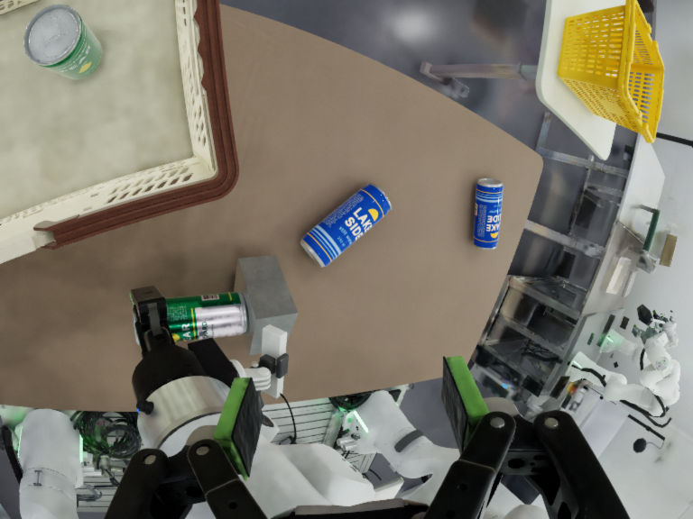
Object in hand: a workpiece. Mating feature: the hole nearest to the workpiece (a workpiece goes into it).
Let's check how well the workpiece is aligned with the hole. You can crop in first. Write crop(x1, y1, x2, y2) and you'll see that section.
crop(150, 240, 290, 380)
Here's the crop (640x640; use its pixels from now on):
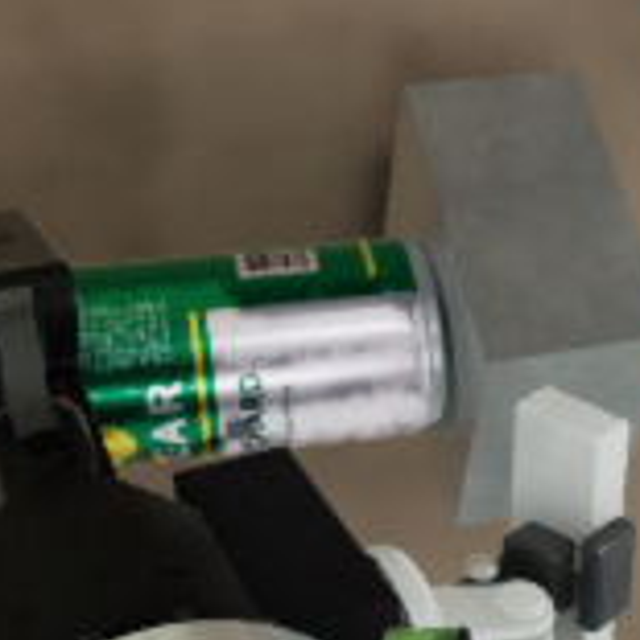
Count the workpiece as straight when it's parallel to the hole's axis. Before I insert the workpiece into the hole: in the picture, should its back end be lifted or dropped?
Dropped
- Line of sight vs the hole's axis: 78°
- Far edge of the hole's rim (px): [409, 337]
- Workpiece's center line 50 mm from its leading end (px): [244, 351]
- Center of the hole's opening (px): [429, 334]
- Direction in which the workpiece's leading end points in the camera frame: [0.89, -0.06, 0.45]
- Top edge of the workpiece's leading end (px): [417, 244]
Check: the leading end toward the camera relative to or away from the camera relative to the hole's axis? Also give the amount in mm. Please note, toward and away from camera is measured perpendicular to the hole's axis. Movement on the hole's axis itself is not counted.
Hard to tell from this view: somewhere between 33 mm toward and 9 mm toward. A closer look or another angle would help.
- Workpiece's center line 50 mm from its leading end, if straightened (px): [246, 357]
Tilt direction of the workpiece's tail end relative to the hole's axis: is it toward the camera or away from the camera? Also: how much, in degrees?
Away, 2°
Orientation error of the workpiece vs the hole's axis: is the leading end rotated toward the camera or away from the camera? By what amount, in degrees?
Toward, 2°
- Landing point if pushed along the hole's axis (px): [440, 331]
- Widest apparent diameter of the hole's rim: 204 px
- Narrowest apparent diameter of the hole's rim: 42 px
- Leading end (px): [427, 332]
